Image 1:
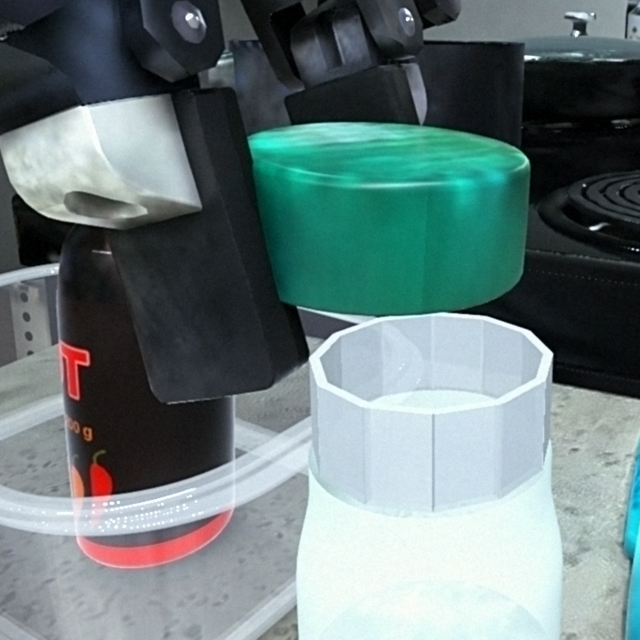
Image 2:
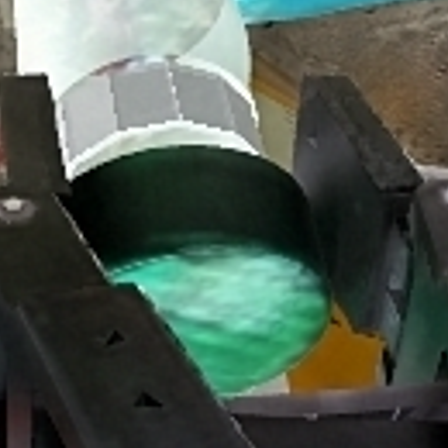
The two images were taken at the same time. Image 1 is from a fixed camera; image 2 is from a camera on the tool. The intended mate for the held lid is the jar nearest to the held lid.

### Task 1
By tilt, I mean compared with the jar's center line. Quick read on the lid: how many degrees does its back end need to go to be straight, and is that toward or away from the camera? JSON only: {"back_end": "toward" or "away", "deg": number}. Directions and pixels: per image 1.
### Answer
{"back_end": "away", "deg": 2}

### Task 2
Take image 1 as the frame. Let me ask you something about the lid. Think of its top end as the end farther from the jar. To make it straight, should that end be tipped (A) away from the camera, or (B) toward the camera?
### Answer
A

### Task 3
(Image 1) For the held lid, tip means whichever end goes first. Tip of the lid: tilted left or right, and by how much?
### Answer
Left by 3°

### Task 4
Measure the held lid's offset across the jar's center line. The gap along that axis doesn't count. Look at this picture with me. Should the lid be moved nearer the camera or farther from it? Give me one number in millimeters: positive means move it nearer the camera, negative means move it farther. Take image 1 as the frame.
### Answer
+2.5 mm

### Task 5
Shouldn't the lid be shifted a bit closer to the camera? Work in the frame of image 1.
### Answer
Yes

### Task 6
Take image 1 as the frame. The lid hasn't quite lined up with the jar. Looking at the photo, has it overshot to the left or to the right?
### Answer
It has overshot to the left.

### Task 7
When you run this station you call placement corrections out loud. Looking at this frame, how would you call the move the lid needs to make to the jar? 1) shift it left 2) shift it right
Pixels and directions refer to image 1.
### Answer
2

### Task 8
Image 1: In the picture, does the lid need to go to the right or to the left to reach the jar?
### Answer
It needs to go to the right.
